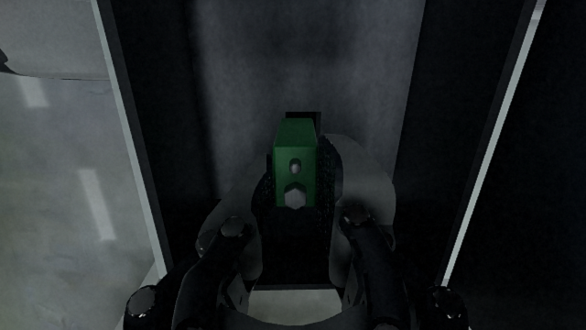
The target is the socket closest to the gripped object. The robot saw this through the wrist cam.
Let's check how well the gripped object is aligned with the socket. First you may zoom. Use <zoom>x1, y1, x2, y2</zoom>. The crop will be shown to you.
<zoom>240, 80, 370, 210</zoom>
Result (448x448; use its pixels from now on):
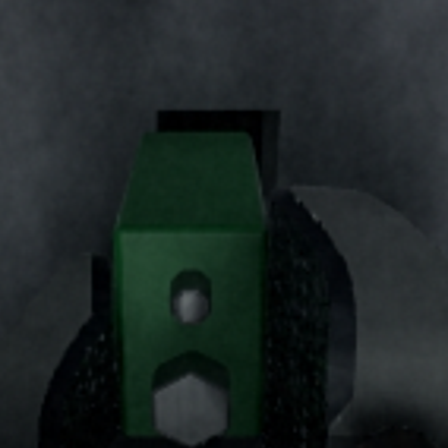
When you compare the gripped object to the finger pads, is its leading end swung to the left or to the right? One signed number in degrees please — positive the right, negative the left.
0
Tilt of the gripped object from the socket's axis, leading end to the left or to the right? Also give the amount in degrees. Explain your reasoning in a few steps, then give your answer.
Leading end at (195, 214)
50 mm back along its center line: (191, 339)
If it were straight, that would be at (212, 348)
The difference has a component of 19.3 px to the left
At about 7.9 px/mm, that's 19.3 / 7.9 = 2.4 mm
Its rear end leans asin(2.4 / 50) = 3° that way, so its leading end points to the right
=> 3° right
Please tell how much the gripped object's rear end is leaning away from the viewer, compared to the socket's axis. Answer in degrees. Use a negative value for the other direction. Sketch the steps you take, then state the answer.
Leading end at (195, 214)
50 mm back along its center line: (191, 339)
If it were straight, that would be at (212, 348)
The difference has a component of 11.9 px toward the viewer
At about 6.99 px/mm, that's 11.9 / 6.99 = 1.7 mm
Its rear end leans asin(1.7 / 50) = 2° that way, so its leading end points away from the viewer
=> -2
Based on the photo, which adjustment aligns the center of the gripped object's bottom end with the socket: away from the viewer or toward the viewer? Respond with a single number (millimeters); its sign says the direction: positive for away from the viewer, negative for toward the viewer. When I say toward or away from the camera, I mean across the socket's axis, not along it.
-1.7
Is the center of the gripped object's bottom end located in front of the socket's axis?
No
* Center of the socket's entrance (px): (216, 199)
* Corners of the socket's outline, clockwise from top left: (155, 108), (280, 108), (271, 282), (156, 283)
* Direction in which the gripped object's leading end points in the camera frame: [0.02, -0.40, 0.92]
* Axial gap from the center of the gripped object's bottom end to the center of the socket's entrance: 1.0 mm
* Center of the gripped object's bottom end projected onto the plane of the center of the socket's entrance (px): (195, 212)
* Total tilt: 3°
